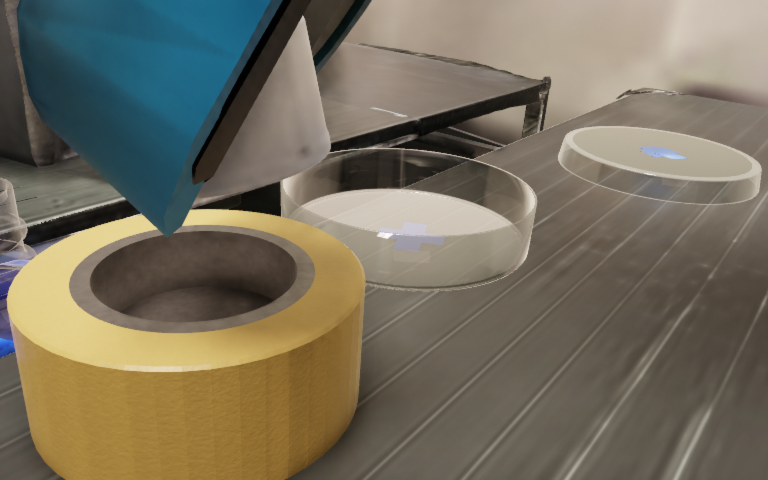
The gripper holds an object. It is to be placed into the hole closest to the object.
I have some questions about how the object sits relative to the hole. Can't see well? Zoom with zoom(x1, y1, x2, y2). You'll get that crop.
zoom(0, 20, 460, 480)
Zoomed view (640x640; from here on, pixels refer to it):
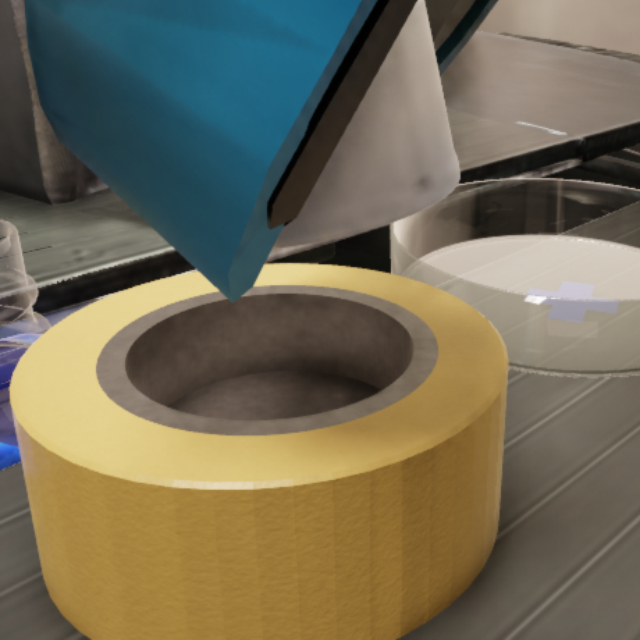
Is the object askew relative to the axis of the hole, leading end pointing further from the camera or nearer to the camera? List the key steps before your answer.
If it were straight, the object would be seen about 72° from end-on
It's seen about 75° from end-on
Its rear end leans 75 - 72 = 3° further from the camera, so its leading end points nearer to the camera
Answer: nearer
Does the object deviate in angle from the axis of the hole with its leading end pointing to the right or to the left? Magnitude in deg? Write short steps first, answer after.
Leading end at x=316, y=199
10 mm back along its center line: x=300, y=128
If it were straight, that would be at x=314, y=128
The difference has a component of 13.9 px to the left
At about 7.63 px/mm, that's 13.9 / 7.63 = 1.8 mm
Its rear end leans asin(1.8 / 10) = 10° that way, so its leading end points to the right
Answer: right, 10°
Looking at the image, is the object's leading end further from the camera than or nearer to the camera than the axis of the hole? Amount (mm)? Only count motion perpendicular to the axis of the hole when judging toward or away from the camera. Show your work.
Leading end at x=316, y=199, hole at x=274, y=348
Gap along the axis ≈ 26.1 mm
Pushed straight in, it lands at x=321, y=365
Its miss has a component of 19.9 px nearer to the camera
Scale that way ≈ 3.0 px/mm
Offset = 19.9 / 3.0 = 6.6 mm
Answer: nearer, 6.6 mm
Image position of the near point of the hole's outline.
x=274, y=419
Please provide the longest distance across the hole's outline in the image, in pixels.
288 px
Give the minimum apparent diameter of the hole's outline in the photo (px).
126 px
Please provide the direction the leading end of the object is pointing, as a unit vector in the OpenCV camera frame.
[0.13, 0.91, 0.40]
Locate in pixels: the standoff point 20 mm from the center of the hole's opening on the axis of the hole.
x=268, y=226
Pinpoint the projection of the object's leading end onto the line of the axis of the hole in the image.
x=266, y=185
